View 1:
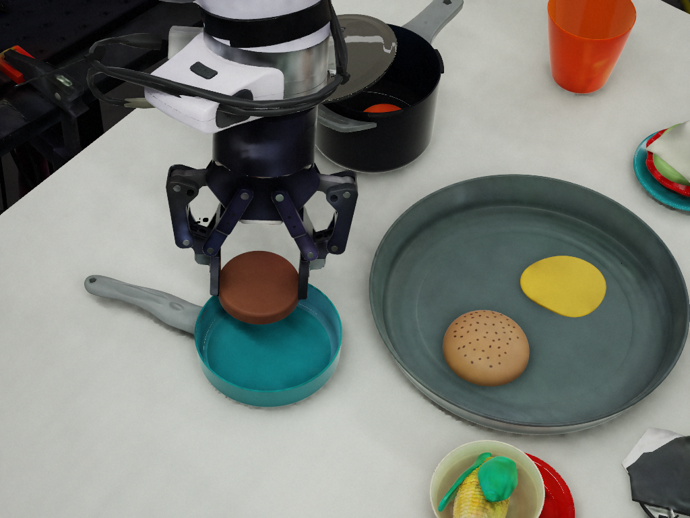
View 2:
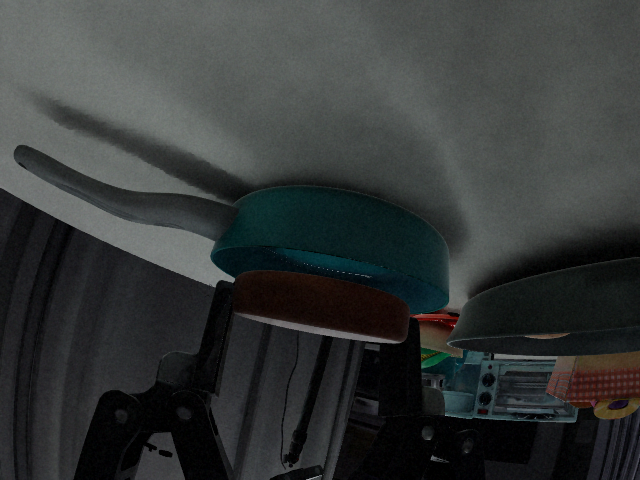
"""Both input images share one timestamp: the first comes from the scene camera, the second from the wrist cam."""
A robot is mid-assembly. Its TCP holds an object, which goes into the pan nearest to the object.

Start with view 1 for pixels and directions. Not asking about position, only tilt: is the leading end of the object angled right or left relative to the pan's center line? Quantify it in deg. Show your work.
Leading end at [259, 292]
10 mm back along its center line: [259, 284]
If it were straight, that would be at [259, 284]
The difference has a component of 0.3 px right
At about 1.3 px/mm, that's 0.3 / 1.3 = 0.2 mm
Its rear end leans asin(0.2 / 10) = 1° that way, so its leading end points left
Answer: left, 1 degree
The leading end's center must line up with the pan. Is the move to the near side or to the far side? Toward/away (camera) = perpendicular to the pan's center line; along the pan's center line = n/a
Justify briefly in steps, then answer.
View 1: leading end at [259, 292], pan at [268, 331]
View 2: leading end at [324, 294], pan at [326, 290]
Let g be the gap along the axis, d the offset away from view 1's camera, and s the offset to the right in view 1
s ≈ -6.0 mm
In view 1 it looks 30.3 mm out along the axis: 0.6 g + 0.8 d = 30.3
In view 2 it looks 1.8 mm out along the axis: 0.98 g - 0.18 d + 0.03 s = 1.8
Solving: g = 7.9 mm, d = 32.0 mm
Answer: near side
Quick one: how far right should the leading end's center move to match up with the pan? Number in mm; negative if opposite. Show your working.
Leading end at [259, 292], pan at [268, 331]
Gap along the axis ≈ 8.1 mm
Pushed straight in, it lands at [259, 299]
Its miss has a component of 7.8 px left
Scale that way ≈ 1.29 px/mm
Offset = 7.8 / 1.29 = 6.0 mm
Answer: 6.0
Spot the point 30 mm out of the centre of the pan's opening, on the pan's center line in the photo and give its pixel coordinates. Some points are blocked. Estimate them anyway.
[267, 307]
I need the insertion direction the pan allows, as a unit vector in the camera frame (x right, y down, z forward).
[-0.02, 0.64, 0.77]
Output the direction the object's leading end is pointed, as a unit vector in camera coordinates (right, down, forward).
[-0.05, 0.64, 0.77]
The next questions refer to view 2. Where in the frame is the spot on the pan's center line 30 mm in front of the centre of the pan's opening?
[314, 352]
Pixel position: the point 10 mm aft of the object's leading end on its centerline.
[319, 321]
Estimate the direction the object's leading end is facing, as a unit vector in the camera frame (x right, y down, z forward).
[0.18, -0.93, 0.34]
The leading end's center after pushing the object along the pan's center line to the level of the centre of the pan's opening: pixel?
[328, 274]
